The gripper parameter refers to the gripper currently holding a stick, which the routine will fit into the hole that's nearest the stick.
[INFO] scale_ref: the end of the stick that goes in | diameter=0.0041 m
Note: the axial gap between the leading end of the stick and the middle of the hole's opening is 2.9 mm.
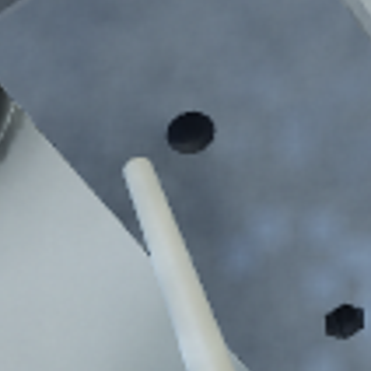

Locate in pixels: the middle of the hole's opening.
[190, 133]
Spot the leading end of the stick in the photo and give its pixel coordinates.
[136, 165]
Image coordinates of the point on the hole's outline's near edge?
[183, 112]
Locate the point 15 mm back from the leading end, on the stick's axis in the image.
[172, 262]
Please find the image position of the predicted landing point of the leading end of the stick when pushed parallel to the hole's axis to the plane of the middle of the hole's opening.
[132, 152]
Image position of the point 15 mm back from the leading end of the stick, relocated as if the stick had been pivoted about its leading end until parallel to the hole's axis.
[160, 238]
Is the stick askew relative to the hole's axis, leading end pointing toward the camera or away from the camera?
Toward
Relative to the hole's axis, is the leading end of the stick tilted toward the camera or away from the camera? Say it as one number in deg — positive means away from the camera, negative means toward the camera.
-15
